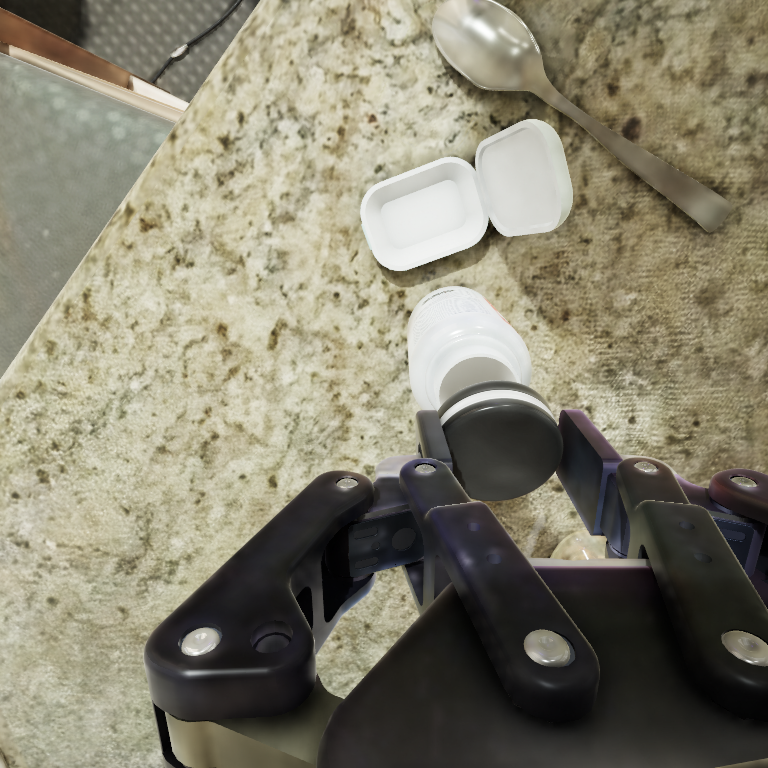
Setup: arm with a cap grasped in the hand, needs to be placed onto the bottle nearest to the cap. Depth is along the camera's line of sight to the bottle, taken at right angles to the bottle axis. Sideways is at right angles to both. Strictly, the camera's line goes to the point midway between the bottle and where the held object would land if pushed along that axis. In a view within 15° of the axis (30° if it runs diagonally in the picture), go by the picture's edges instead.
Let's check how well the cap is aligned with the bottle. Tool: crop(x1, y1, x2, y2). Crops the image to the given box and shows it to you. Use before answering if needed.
crop(380, 320, 580, 520)
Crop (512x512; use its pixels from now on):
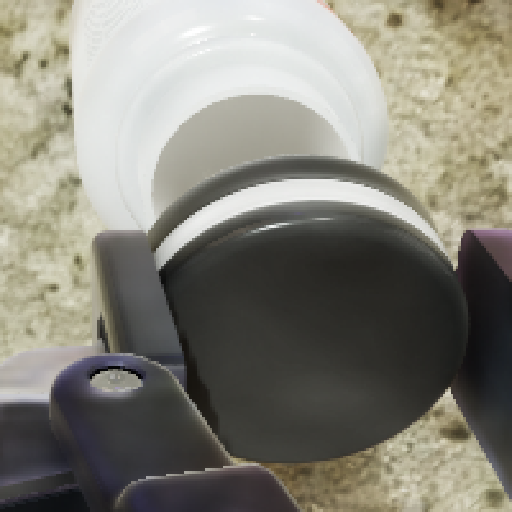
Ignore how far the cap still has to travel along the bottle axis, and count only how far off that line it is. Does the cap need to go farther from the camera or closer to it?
Closer to the camera, by 4.2 mm.
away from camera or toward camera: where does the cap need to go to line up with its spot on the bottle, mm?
toward camera, 4.2 mm
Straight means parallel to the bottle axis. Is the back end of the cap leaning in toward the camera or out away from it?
away
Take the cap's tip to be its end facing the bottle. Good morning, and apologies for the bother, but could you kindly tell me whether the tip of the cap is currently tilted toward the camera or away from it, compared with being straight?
Toward
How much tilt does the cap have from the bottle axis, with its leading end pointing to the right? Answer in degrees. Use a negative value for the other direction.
+5.4
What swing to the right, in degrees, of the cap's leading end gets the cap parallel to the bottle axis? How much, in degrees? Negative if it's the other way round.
-5.4
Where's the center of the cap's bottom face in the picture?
[285, 279]
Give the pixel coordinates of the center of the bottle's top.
[251, 191]
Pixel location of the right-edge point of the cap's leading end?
[438, 231]
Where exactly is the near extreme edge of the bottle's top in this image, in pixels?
[212, 93]
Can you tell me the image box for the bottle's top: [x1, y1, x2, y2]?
[143, 86, 362, 290]
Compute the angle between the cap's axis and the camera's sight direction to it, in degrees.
40.0°
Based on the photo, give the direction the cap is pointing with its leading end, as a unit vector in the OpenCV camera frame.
[0.02, -0.56, 0.83]
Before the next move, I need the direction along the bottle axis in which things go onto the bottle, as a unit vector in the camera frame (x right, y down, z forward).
[0.03, -0.32, 0.95]
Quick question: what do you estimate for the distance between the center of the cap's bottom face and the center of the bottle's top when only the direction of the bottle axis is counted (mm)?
22.5 mm
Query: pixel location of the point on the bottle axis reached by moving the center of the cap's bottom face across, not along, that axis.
[276, 251]
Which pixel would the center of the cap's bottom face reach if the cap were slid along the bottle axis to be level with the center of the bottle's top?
[260, 217]
